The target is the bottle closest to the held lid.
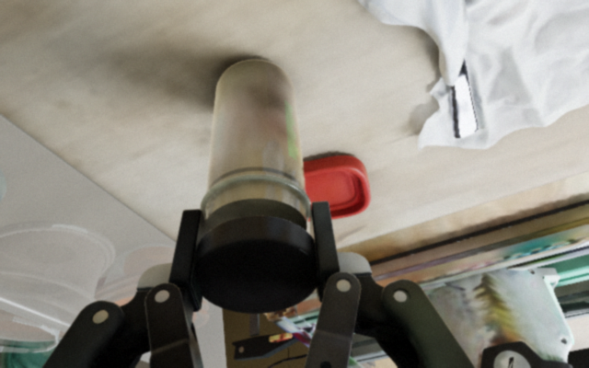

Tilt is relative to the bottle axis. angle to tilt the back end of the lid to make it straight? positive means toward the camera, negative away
-7.7°
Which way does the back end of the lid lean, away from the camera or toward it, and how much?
Toward the camera, 7.7 degrees.
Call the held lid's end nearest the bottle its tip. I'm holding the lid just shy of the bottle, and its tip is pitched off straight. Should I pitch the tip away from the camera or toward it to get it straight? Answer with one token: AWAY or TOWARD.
TOWARD
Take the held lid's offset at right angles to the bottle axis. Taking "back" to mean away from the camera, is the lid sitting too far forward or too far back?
too far forward
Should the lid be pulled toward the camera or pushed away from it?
pushed
